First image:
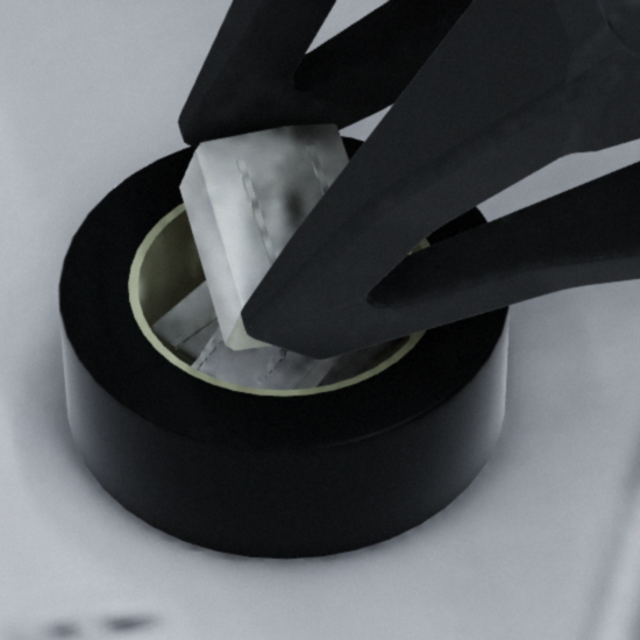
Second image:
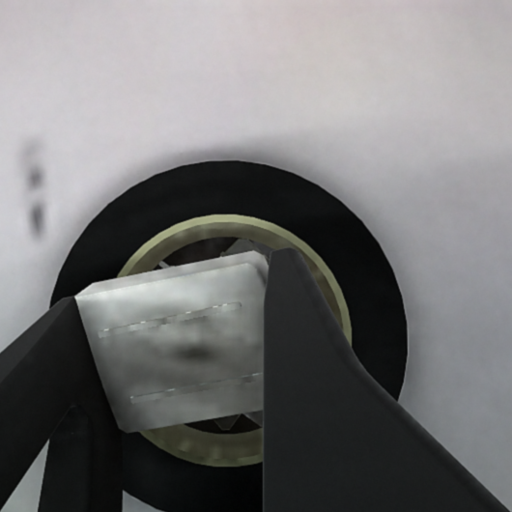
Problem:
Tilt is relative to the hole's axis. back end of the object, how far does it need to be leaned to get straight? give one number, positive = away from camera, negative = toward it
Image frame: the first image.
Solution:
+7°

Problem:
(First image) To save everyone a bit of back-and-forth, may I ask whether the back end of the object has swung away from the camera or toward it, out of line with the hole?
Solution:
Toward

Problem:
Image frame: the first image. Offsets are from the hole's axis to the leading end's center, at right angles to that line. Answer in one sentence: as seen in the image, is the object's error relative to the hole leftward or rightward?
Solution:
Its error is leftward.

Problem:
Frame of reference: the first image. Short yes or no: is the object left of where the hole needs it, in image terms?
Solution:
Yes

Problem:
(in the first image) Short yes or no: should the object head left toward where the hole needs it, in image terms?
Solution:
No

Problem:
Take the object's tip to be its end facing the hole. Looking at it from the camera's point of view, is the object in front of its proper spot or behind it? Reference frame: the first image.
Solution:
front

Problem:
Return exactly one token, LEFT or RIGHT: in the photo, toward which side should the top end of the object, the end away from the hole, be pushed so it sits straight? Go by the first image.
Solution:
LEFT

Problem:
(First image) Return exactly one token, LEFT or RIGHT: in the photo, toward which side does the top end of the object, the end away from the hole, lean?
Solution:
RIGHT

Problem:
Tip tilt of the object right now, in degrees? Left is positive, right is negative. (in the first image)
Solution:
+17°
